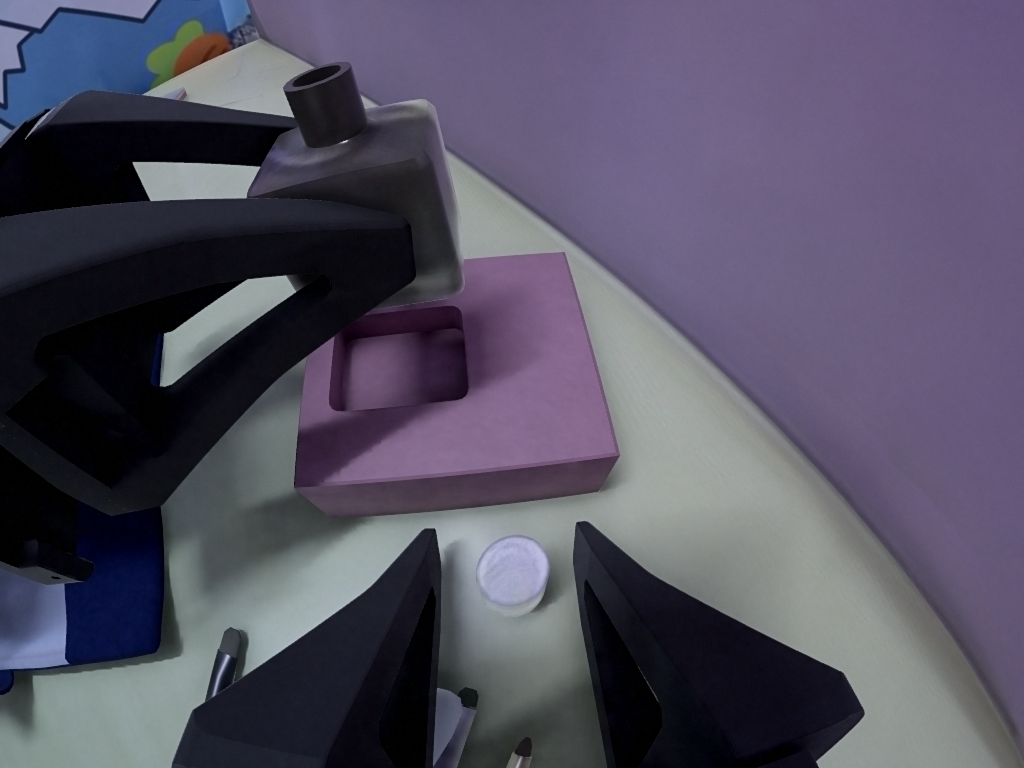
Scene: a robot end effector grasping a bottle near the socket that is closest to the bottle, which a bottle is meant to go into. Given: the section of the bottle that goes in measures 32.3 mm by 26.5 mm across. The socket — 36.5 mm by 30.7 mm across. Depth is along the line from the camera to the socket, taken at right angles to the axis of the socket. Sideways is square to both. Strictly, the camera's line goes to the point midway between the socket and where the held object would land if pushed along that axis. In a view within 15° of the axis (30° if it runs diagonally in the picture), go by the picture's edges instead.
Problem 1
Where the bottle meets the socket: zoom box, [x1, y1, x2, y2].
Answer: [240, 0, 810, 570]
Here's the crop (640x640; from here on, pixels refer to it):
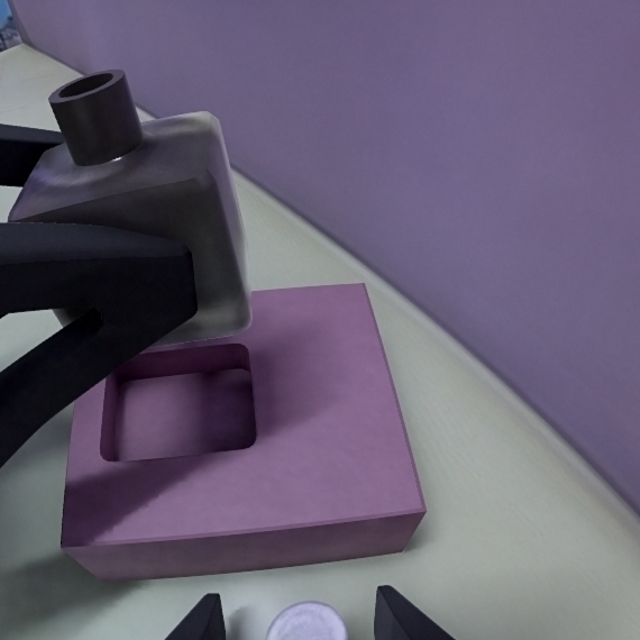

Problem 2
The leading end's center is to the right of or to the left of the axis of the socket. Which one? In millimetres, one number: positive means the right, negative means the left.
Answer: +4

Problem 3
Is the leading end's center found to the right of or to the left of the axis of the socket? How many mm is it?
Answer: 4 mm right

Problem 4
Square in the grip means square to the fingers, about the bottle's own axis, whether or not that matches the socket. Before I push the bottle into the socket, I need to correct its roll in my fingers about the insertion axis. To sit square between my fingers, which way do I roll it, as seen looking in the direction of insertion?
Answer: Counterclockwise

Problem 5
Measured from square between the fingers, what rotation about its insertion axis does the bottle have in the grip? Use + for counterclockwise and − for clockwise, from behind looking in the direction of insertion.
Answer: -12°

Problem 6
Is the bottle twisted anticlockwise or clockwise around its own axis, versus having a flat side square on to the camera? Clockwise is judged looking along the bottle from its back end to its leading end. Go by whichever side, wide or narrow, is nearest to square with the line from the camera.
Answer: Clockwise

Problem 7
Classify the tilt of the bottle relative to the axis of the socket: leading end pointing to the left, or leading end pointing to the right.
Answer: Right

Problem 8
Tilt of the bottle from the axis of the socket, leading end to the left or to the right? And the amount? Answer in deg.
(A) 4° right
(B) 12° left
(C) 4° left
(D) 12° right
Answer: A

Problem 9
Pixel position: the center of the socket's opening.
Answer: (176,399)

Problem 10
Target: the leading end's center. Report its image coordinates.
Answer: (167,297)

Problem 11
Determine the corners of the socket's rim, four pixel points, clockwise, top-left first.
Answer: (108,357), (248,341), (258,448), (97,464)

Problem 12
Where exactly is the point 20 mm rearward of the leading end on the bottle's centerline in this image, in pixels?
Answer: (137,213)

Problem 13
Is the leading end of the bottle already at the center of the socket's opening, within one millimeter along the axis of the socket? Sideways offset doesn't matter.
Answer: No

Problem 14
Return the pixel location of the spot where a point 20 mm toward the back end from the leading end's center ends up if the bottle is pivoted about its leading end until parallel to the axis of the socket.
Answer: (146,210)

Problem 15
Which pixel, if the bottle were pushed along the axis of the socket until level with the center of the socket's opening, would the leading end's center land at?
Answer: (193,395)

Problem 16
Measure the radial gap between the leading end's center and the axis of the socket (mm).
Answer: 4
